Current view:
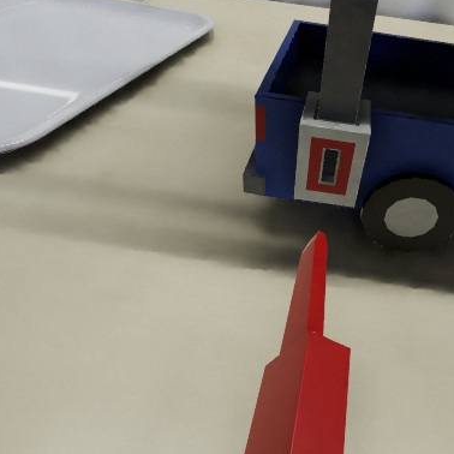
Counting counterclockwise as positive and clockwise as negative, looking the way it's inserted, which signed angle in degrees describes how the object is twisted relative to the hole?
-26°
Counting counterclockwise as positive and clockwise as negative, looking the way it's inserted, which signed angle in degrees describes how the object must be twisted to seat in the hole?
26°
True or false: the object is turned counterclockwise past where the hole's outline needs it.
False
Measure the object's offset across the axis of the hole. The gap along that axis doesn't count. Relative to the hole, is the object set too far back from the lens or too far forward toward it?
Too far back from the lens, 2 mm.
